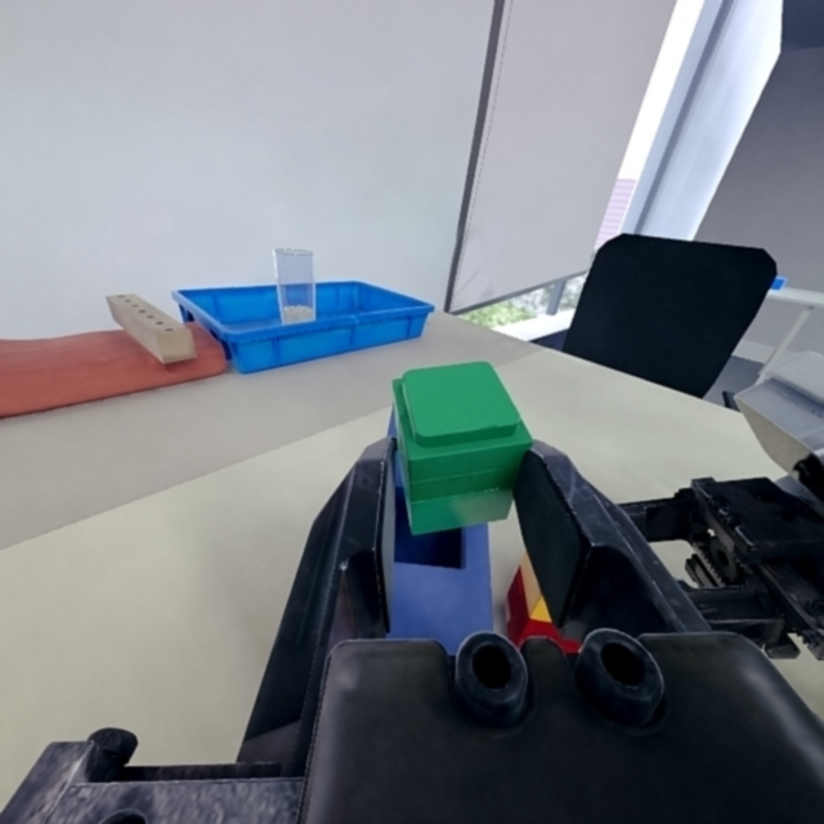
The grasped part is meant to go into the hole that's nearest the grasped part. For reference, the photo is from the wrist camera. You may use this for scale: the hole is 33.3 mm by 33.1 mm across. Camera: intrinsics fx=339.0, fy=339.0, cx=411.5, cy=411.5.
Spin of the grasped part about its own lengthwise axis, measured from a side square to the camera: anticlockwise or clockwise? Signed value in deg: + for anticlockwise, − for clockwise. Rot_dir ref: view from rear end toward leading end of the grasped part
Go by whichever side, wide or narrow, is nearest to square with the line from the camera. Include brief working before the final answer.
Across its leading end, its midline runs from [404, 493] to [492, 479]
Square to the camera, that would run from [404, 480] to [494, 491]
So it's rolled about 18° anticlockwise
So: 18
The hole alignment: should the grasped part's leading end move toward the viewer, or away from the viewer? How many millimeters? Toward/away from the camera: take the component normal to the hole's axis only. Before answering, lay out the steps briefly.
Leading end at [448, 486], hole at [426, 524]
Gap along the axis ≈ 30.6 mm
Pushed straight in, it lands at [445, 522]
Its miss has a component of 2.6 px away from the viewer
Scale that way ≈ 2.29 px/mm
Offset = 2.6 / 2.29 = 1.1 mm
So: 1.1 mm toward
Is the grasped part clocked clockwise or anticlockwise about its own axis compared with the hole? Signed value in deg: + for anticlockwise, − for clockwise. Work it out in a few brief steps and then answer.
Across its leading end, its midline runs from [404, 493] to [492, 479]
Matched to the hole, that would run from [404, 482] to [494, 489]
So it's rolled about 16° anticlockwise
So: 16
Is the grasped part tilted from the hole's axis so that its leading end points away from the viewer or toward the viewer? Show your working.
If it were straight, the grasped part would be seen about 30° from end-on
It's seen about 34° from end-on
Its rear end leans 34 - 30 = 4° away from the viewer, so its leading end points toward the viewer
So: toward
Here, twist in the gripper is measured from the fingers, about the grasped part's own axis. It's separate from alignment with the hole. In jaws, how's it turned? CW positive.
-9°
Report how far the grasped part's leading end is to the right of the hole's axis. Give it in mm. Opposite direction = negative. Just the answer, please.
8.0
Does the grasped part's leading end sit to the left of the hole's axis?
no
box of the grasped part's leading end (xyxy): [398, 445, 508, 536]
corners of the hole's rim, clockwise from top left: [392, 486], [466, 491], [466, 569], [380, 560]
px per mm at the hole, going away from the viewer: 2.3
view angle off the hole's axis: 24°
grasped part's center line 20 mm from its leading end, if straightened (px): [452, 453]
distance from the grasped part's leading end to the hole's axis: 8.1 mm
